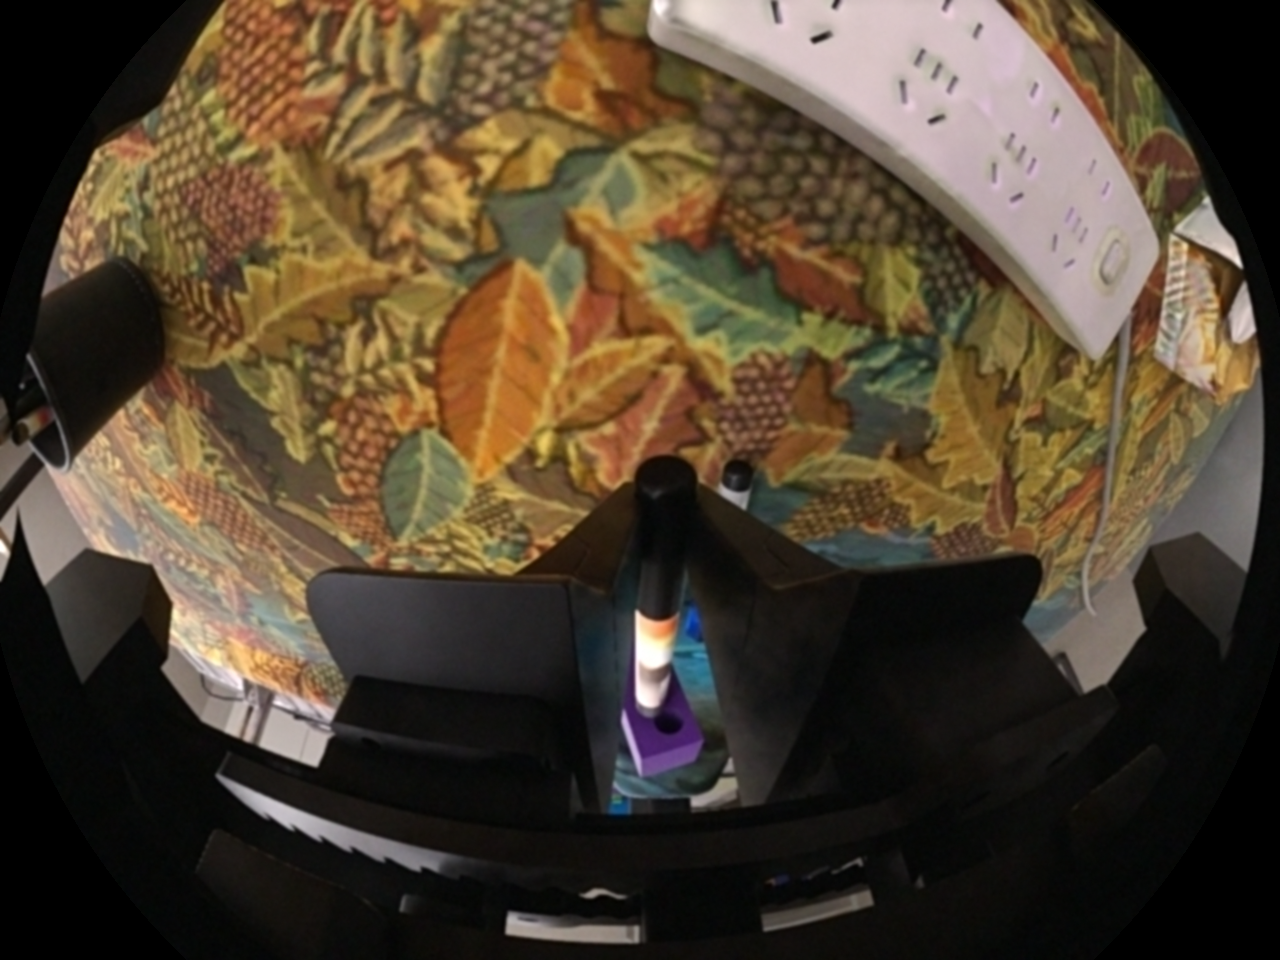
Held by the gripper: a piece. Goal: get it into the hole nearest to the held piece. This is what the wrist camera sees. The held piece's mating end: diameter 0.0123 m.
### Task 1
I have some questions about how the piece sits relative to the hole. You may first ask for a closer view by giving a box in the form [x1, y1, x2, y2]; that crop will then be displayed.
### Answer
[600, 670, 700, 770]
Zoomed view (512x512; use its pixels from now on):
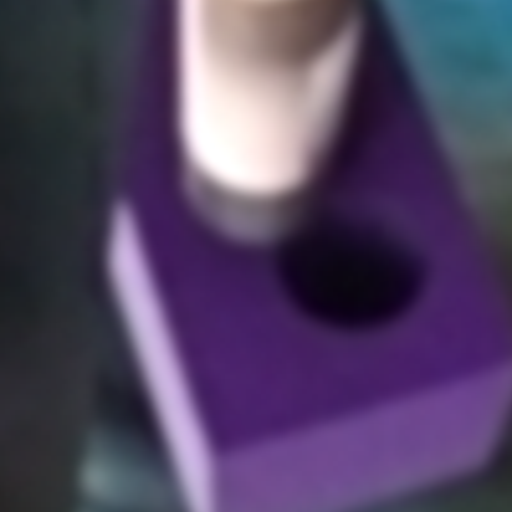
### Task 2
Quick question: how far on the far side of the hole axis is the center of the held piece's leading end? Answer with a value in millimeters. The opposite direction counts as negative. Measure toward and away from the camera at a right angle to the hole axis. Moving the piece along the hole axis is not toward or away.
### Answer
5.3
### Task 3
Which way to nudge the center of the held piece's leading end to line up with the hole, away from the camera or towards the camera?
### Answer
towards
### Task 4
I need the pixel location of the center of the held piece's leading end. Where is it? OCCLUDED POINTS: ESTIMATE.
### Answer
(257, 185)
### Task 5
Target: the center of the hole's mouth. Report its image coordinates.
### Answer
(353, 258)
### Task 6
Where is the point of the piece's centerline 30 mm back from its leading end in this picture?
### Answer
(267, 50)
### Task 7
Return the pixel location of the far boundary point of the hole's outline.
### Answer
(360, 188)
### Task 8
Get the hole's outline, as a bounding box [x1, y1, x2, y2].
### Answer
[276, 189, 431, 329]
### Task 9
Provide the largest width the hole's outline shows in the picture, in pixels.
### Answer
156 px
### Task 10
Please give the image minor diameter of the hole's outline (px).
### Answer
139 px
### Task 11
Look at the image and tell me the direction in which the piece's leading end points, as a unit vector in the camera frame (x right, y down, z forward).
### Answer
[-0.01, 0.75, 0.66]
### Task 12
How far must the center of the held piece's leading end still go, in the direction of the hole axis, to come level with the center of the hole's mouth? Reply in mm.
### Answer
1.9 mm
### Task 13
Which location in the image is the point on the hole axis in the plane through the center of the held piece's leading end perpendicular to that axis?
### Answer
(355, 251)
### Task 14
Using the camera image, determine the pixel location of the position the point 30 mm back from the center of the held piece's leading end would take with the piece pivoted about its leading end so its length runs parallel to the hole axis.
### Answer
(264, 42)
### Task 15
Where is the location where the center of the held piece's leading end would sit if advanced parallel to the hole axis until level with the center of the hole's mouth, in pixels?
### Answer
(257, 193)
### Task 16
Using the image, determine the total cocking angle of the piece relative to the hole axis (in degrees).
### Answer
1°
